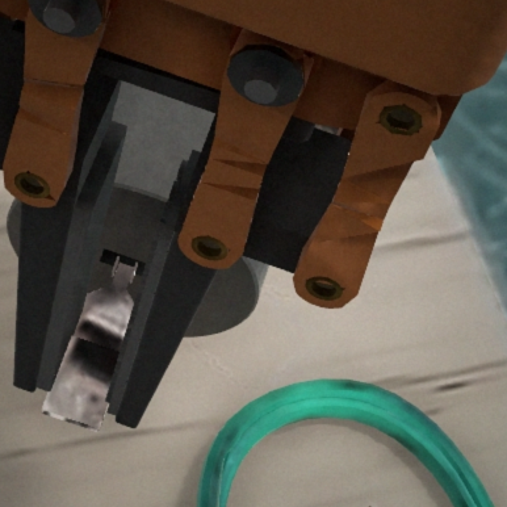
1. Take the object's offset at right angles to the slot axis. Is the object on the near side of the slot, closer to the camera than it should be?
Yes

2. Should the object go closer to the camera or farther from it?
Farther

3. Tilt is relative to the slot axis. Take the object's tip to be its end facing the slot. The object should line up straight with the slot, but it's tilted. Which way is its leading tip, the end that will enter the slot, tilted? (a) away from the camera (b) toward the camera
b

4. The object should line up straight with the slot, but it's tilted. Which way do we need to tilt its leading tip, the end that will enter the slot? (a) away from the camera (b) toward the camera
a

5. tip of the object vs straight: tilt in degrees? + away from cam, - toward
-14°

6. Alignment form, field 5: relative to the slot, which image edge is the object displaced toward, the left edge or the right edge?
Left edge
